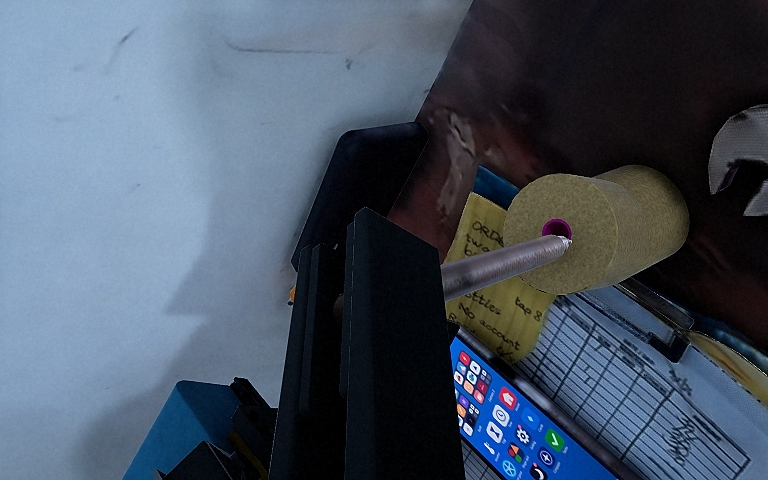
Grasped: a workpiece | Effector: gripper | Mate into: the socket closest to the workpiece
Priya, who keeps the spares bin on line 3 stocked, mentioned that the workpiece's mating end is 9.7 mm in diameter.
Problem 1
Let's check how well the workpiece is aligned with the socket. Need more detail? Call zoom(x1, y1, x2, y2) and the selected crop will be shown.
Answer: zoom(520, 200, 630, 310)
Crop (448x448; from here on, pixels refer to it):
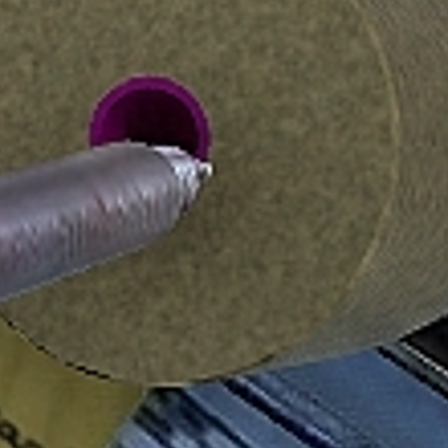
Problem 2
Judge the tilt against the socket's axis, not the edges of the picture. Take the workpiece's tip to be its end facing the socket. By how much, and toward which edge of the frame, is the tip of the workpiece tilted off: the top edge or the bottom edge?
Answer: 6° toward the top edge
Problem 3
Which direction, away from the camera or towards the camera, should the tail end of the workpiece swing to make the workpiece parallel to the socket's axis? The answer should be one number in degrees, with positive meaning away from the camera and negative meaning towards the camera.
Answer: 3
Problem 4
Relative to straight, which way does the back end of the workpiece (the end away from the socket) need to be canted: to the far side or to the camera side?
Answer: Far side
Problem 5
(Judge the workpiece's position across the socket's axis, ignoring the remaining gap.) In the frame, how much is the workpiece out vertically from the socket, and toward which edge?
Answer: 3.0 mm, toward the bottom edge
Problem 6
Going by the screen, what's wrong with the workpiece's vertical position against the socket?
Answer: It's low
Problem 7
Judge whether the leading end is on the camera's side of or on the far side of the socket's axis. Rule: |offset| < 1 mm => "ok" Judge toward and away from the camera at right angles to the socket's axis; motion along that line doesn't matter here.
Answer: camera's side
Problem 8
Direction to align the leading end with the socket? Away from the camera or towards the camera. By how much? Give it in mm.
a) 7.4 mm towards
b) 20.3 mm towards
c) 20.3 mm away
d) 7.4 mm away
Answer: d
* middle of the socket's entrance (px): (148, 139)
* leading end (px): (207, 168)
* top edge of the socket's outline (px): (147, 87)
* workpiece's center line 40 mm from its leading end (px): (46, 220)
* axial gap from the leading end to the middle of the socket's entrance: 3.4 mm
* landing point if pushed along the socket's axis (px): (221, 168)
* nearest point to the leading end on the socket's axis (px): (134, 140)
